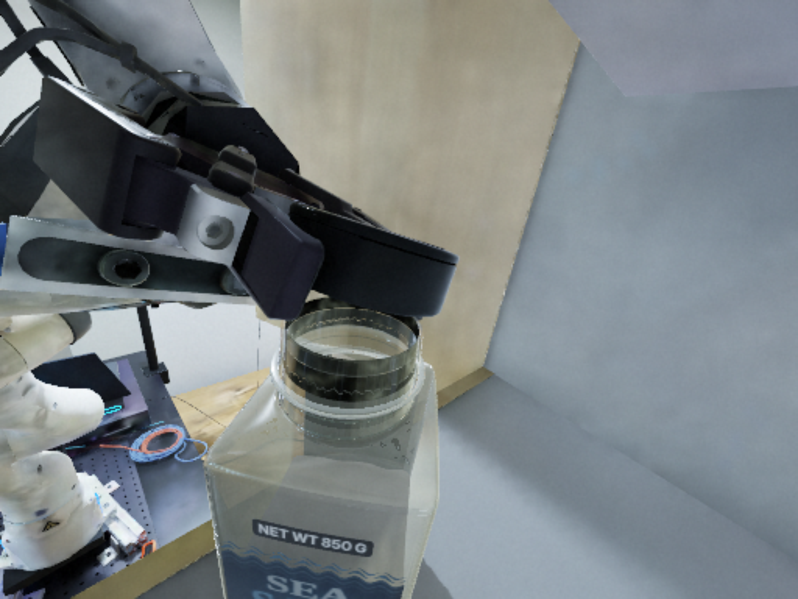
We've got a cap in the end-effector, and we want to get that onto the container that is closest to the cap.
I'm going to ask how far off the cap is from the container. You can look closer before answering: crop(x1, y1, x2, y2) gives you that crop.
crop(190, 230, 440, 480)
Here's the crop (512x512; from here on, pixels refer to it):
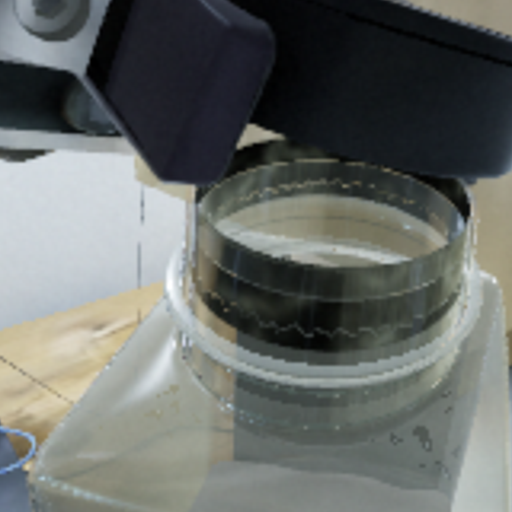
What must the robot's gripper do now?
Swing the cap's tail end 10.4° left and 9.6° toward the camera, pivoting on its bottom. Shift the cap 1.4 mm left. Then push it straight on.
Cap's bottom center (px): [354, 115]
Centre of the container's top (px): [338, 188]
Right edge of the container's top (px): [478, 200]
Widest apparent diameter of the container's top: 293 px
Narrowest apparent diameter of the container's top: 138 px
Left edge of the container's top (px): [189, 176]
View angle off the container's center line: 62.2°
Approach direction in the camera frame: [-0.14, 0.91, 0.38]
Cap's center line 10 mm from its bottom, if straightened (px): [360, 56]
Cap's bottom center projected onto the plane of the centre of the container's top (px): [346, 188]
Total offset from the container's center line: 1.5 mm
